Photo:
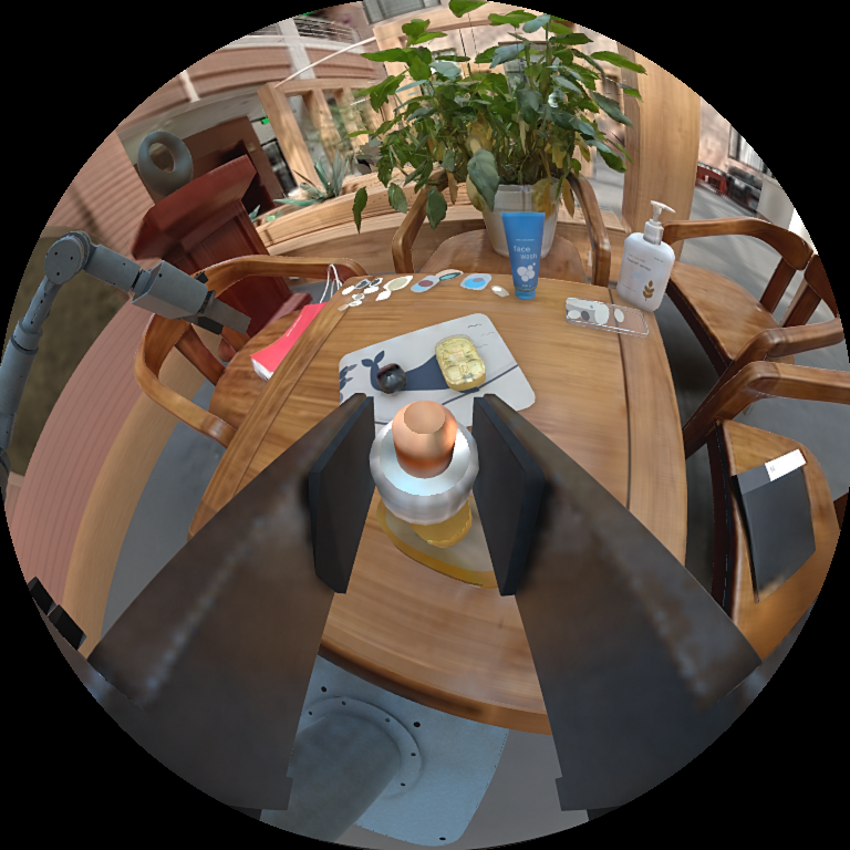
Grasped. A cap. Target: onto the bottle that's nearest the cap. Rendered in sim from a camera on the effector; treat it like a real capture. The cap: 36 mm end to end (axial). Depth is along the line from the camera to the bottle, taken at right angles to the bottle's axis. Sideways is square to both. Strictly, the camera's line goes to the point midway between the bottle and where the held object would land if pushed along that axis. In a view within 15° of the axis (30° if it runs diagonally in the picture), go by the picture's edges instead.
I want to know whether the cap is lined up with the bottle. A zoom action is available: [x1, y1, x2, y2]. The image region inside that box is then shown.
[300, 360, 530, 590]
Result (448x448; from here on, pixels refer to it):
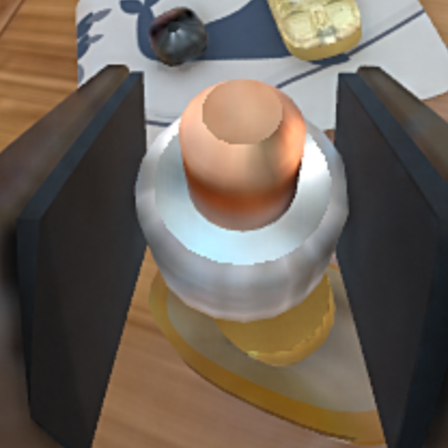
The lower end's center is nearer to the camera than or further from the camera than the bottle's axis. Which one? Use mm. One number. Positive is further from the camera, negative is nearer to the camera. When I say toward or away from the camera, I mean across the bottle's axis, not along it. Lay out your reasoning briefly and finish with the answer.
Lower end at (242, 233), bottle at (268, 294)
Gap along the axis ≈ 24.6 mm
Pushed straight on, it lands at (268, 276)
Its miss has a component of 15.4 px further from the camera
Scale that way ≈ 4.53 px/mm
Offset = 15.4 / 4.53 = 3.4 mm
=> 3.4
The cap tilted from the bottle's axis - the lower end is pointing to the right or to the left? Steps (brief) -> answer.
Lower end at (242, 233)
30 mm back along its center line: (242, 139)
If it were straight, that would be at (190, 144)
The difference has a component of 46.9 px to the right
At about 8.04 px/mm, that's 46.9 / 8.04 = 5.8 mm
Its top leans asin(5.8 / 30) = 11° that way, so its lower end points to the left
=> Left
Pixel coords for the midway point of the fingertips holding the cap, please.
(242, 153)
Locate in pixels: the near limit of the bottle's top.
(301, 344)
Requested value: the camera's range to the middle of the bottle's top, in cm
11.9 cm
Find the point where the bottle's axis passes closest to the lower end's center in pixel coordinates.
(242, 254)
